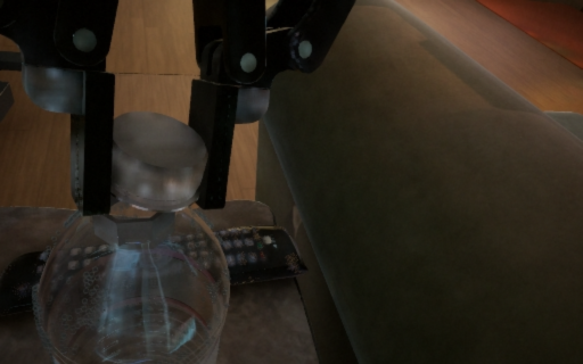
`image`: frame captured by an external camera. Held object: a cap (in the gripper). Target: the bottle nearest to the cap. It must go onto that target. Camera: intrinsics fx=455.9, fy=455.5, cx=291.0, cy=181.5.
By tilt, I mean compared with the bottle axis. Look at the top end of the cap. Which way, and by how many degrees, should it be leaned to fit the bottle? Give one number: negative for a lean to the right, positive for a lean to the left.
+14.6°
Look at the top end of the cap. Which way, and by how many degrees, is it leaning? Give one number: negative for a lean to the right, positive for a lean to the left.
-14.6°
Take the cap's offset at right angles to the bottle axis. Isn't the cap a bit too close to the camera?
No
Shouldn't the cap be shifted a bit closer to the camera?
Yes
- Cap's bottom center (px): (151, 177)
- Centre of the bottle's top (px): (133, 194)
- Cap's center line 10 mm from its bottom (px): (159, 150)
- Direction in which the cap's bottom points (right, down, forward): [-0.40, 0.75, 0.53]
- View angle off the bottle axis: 48.4°
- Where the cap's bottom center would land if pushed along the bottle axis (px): (151, 192)
